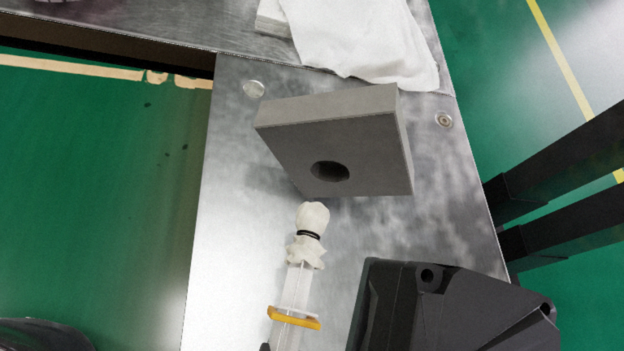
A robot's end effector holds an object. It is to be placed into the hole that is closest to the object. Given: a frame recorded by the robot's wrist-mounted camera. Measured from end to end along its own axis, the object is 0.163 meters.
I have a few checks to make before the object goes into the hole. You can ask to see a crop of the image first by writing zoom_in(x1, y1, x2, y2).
zoom_in(190, 60, 420, 290)
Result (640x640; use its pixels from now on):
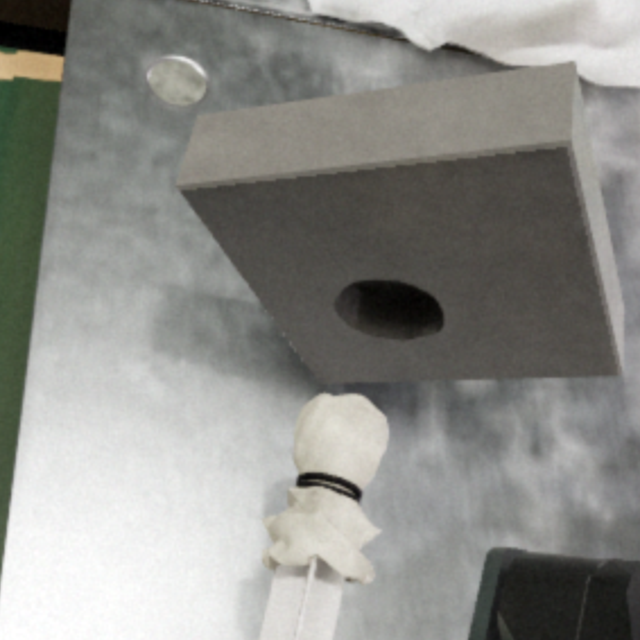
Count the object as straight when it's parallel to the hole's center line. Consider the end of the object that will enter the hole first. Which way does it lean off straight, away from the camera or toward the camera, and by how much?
Toward the camera, 7°
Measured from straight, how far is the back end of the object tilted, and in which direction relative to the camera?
7°, away from the camera
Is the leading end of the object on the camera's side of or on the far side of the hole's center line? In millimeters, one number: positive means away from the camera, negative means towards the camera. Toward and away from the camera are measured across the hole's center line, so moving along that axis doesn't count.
-0.5
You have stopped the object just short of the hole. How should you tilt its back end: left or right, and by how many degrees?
Right, 3°
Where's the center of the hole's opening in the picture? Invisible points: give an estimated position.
x=389, y=311
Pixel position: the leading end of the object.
x=350, y=399
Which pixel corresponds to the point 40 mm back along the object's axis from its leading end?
x=308, y=590
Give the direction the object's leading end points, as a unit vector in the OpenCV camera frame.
[0.21, -0.89, 0.40]
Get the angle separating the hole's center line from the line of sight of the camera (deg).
58°
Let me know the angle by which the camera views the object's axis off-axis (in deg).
71°
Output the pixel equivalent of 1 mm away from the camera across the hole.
2.4
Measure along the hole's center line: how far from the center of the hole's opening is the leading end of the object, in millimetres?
23.4 mm
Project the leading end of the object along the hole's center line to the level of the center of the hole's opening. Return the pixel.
x=367, y=306
